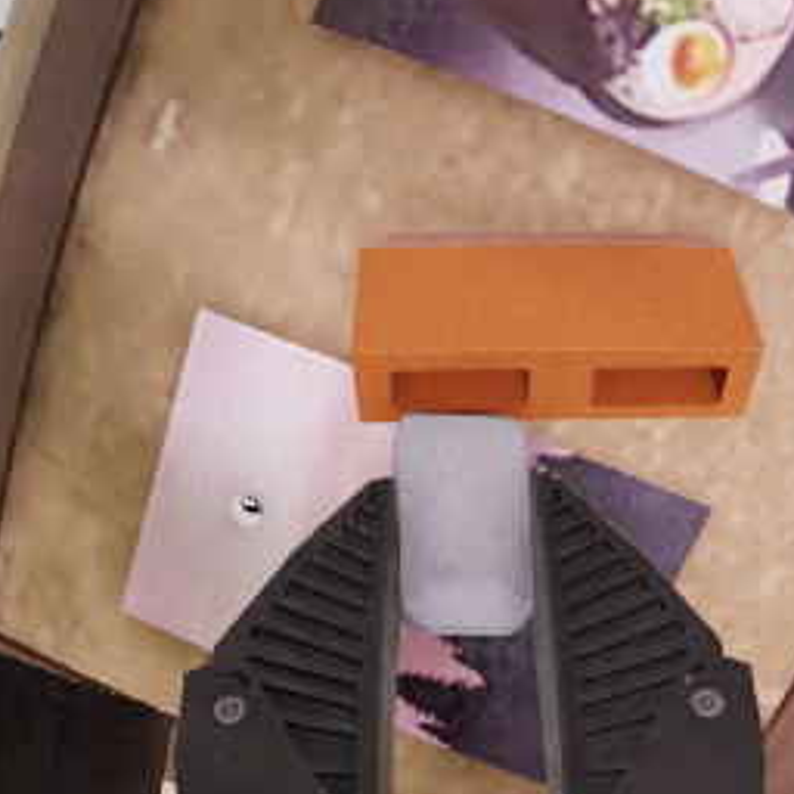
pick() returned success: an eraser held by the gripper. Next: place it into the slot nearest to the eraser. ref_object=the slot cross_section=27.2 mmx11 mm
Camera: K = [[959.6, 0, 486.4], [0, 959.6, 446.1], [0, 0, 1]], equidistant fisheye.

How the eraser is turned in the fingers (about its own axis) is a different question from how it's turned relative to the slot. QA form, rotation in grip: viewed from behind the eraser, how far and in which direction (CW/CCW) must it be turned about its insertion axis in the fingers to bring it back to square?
8° CCW
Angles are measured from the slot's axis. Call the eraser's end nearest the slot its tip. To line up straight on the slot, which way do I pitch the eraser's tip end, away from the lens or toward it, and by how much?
Away from the lens, 8°
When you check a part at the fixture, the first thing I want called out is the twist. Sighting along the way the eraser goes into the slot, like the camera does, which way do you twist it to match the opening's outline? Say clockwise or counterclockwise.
counterclockwise
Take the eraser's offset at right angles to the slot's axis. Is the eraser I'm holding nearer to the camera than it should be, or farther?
It's farther than it should be.
